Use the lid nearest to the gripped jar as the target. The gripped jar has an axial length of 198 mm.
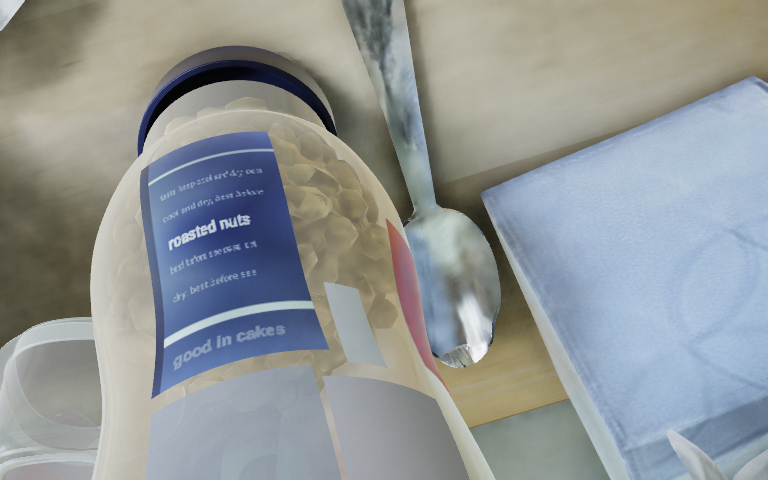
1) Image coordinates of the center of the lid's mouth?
(240, 156)
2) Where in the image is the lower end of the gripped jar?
(240, 165)
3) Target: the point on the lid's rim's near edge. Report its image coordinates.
(244, 66)
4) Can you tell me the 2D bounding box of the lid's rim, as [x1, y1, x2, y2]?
[143, 67, 332, 235]
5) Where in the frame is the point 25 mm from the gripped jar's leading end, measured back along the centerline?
(247, 210)
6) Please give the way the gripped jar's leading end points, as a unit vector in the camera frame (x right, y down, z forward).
[-0.24, -0.61, 0.75]
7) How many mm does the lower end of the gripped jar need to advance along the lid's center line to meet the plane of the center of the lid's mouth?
7.0 mm
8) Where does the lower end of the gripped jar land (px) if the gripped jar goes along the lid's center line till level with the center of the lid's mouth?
(240, 156)
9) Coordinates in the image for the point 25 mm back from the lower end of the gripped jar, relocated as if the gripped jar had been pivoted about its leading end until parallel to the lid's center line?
(238, 202)
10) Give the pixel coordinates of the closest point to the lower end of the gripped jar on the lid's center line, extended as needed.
(240, 166)
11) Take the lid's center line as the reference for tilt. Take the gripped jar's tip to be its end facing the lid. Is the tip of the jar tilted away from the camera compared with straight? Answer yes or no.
no
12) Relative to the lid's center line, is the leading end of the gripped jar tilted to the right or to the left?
Left
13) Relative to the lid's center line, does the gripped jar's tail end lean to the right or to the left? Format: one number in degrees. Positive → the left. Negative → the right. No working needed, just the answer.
-7
